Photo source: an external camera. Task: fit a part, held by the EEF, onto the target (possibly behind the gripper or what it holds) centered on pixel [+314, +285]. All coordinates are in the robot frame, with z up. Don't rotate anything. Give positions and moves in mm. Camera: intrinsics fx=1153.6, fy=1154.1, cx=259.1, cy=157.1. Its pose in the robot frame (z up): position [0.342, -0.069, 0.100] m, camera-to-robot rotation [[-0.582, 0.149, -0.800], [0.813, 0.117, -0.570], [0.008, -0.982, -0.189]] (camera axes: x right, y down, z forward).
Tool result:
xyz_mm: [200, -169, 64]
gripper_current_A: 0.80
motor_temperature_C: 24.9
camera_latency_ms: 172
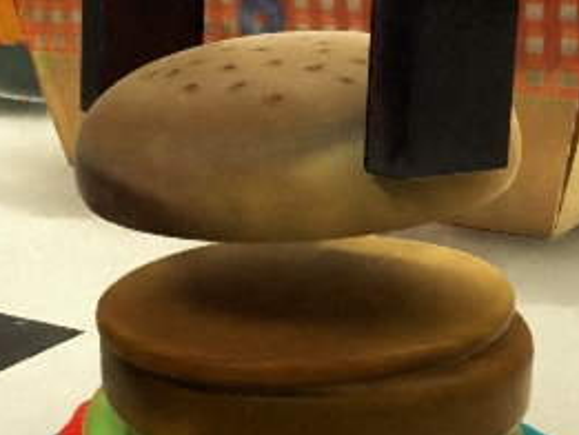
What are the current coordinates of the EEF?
[200, -169, 64]
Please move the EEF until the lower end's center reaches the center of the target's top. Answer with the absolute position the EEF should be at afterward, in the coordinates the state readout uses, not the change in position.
[201, -165, 48]
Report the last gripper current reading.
0.80 A
